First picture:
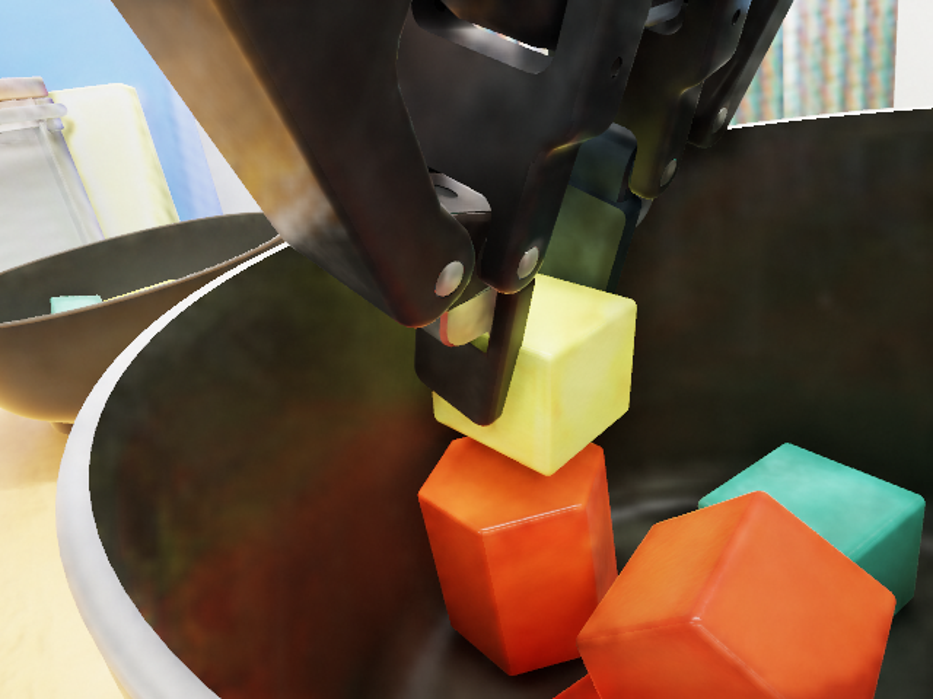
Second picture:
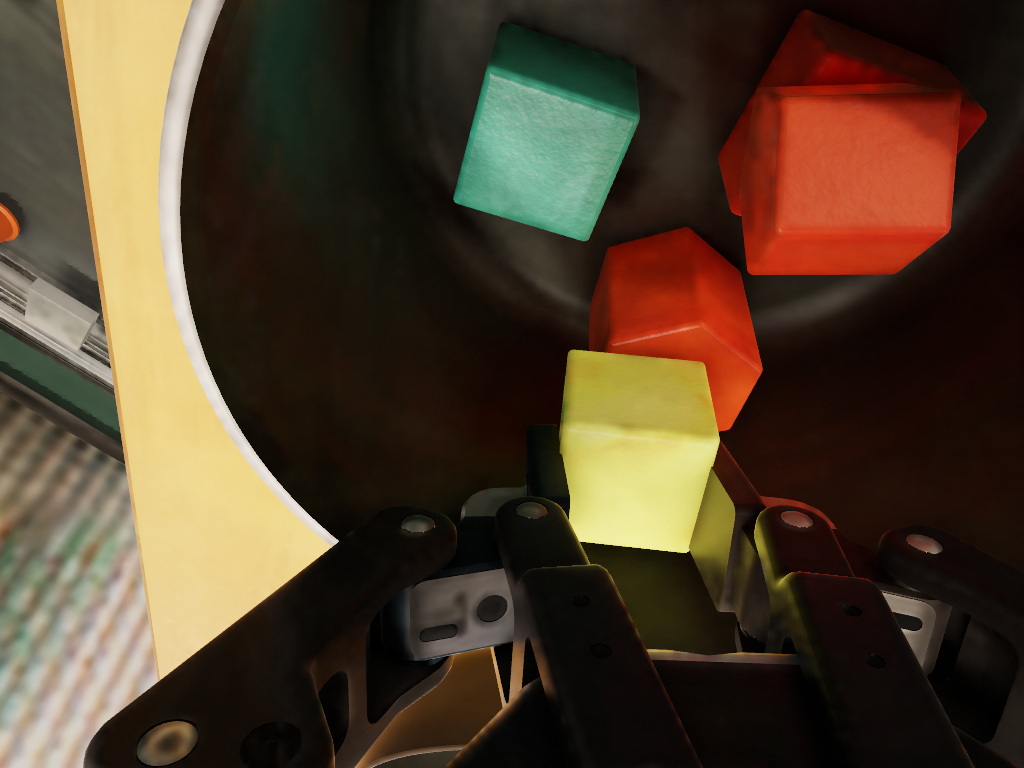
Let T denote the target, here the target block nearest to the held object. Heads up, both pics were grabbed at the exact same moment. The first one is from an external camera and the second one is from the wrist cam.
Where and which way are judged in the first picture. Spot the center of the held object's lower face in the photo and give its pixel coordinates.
(531, 416)
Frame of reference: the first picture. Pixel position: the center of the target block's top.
(510, 468)
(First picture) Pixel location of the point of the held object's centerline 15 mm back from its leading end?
(530, 359)
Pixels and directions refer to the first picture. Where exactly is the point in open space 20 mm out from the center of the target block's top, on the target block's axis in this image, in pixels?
(496, 388)
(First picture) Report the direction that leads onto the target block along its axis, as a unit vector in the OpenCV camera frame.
[0.18, 0.90, 0.40]
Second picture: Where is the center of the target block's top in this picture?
(672, 389)
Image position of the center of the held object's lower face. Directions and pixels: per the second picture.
(626, 411)
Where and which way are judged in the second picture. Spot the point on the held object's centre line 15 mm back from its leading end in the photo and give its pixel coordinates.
(628, 452)
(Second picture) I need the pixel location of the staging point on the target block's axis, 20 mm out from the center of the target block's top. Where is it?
(679, 452)
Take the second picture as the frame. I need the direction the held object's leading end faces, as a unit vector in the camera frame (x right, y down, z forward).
[0.10, -0.58, 0.81]
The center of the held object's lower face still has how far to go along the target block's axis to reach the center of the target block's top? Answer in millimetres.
7 mm
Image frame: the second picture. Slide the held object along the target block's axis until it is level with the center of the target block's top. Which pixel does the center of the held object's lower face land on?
(625, 390)
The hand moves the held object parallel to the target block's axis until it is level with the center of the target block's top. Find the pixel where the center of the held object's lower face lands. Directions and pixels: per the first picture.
(535, 441)
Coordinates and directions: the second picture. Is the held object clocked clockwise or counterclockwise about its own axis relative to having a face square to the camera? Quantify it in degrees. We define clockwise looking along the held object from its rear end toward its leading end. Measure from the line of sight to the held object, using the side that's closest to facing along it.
clockwise, 9.6 degrees
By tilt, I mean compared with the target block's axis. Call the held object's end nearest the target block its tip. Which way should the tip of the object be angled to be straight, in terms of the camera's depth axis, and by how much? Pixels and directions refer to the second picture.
Toward the camera, 8.8°
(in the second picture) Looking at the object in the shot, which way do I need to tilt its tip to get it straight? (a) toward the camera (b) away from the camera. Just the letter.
a
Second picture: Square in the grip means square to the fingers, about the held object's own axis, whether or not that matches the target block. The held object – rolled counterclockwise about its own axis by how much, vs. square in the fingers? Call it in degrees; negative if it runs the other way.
0.1
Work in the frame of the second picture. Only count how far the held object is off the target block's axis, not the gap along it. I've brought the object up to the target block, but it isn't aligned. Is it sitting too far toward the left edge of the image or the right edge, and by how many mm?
The left edge, 11 mm
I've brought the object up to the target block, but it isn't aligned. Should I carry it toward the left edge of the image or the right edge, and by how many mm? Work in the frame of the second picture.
The right edge, 11 mm
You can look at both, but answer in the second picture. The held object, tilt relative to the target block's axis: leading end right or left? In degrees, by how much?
left, 0.6 degrees
